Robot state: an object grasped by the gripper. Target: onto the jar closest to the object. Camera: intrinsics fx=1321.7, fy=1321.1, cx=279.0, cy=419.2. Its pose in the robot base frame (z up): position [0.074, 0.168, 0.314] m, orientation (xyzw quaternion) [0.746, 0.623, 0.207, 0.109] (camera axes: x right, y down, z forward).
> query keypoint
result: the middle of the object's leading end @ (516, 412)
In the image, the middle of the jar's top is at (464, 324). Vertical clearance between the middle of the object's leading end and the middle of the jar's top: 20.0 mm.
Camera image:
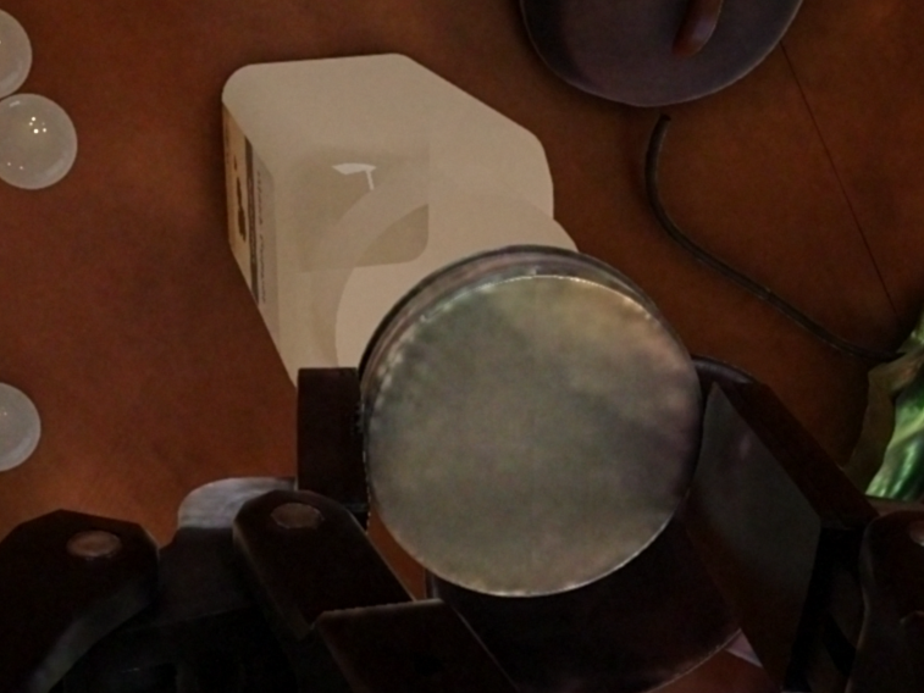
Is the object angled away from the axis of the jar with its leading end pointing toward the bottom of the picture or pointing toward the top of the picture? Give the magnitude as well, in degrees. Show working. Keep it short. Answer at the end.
Leading end at (516, 412)
10 mm back along its center line: (530, 437)
If it were straight, that would be at (543, 445)
The difference has a component of 8.7 px toward the top of the picture
At about 7.32 px/mm, that's 8.7 / 7.32 = 1.2 mm
Its rear end leans asin(1.2 / 10) = 7° that way, so its leading end points toward the bottom of the picture
Answer: down, 7°

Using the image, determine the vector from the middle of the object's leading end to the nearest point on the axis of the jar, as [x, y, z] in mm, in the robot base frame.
[-4.8, -0.5, 0.0]

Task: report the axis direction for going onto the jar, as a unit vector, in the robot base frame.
[0.00, 0.00, -1.00]

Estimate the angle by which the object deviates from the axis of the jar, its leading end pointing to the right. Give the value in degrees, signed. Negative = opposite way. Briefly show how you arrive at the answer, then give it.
Leading end at (516, 412)
10 mm back along its center line: (530, 437)
If it were straight, that would be at (543, 445)
The difference has a component of 12.6 px to the left
At about 7.78 px/mm, that's 12.6 / 7.78 = 1.6 mm
Its rear end leans asin(1.6 / 10) = 9° that way, so its leading end points to the right
Answer: 9

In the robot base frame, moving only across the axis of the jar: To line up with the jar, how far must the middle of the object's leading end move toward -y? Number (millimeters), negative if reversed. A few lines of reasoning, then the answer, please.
Move to the right ≈ -1.1 mm, along [0.14, 0.99, 0.00]
Move toward the bottom of the picture ≈ -4.7 mm, along [0.99, -0.14, 0.00]
y: -1.1 × 0.99 + -4.7 × -0.14 = -0.4 mm
Answer: 0.4

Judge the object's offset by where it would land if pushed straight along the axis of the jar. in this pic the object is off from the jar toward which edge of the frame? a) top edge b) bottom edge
b

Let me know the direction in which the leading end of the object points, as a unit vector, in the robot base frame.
[0.14, 0.14, -0.98]

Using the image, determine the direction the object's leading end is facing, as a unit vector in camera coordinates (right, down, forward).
[-0.01, -0.32, 0.95]

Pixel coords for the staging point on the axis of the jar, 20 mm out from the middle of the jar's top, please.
(510, 379)

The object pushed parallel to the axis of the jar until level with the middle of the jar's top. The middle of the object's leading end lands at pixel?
(469, 354)
